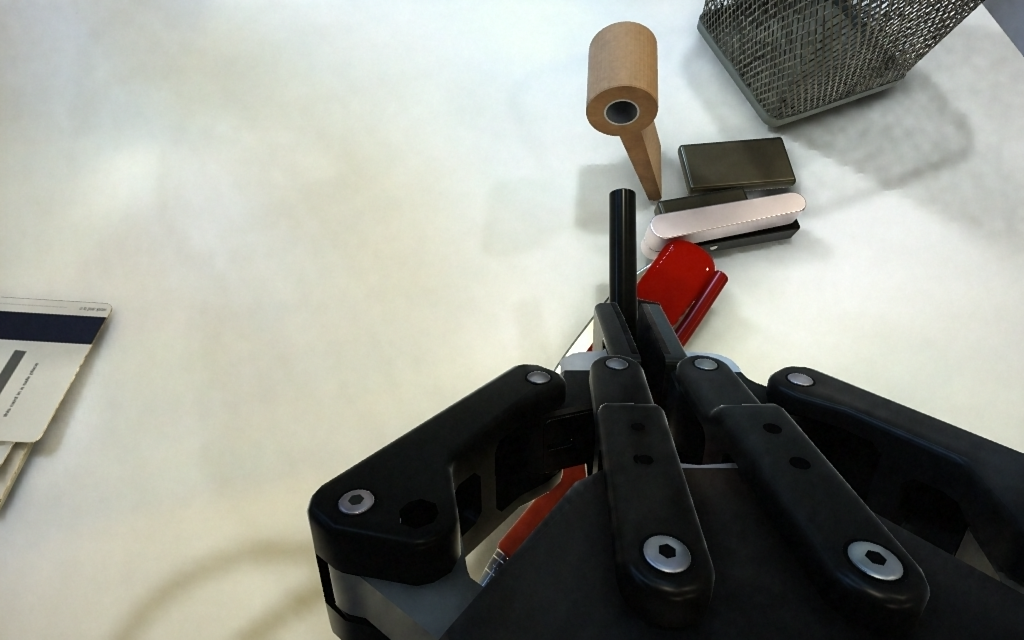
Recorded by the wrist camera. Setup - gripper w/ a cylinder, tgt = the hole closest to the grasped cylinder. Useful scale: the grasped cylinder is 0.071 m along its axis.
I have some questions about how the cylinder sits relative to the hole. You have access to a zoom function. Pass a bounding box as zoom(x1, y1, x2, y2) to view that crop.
zoom(480, 10, 750, 280)
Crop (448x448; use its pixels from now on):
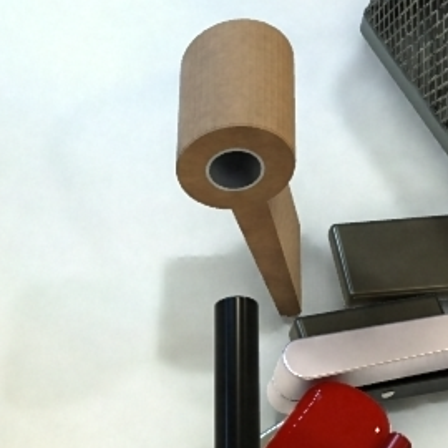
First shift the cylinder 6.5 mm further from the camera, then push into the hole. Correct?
Not yet. That move goes the wrong way. Tilt the cylinder's rear end 12° nearer to the camera, pivoting on its leading end. Move the cylinder 6.5 mm nearer to the camera. Then slide it straight in.
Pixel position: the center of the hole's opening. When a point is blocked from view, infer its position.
x=235, y=170
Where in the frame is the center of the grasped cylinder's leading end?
x=236, y=304
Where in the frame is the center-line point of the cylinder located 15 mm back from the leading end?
x=236, y=377
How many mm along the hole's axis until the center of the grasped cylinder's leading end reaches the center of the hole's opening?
27.4 mm
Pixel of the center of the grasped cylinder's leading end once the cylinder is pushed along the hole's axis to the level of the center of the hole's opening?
x=237, y=192
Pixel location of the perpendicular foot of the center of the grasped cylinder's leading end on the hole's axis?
x=233, y=284
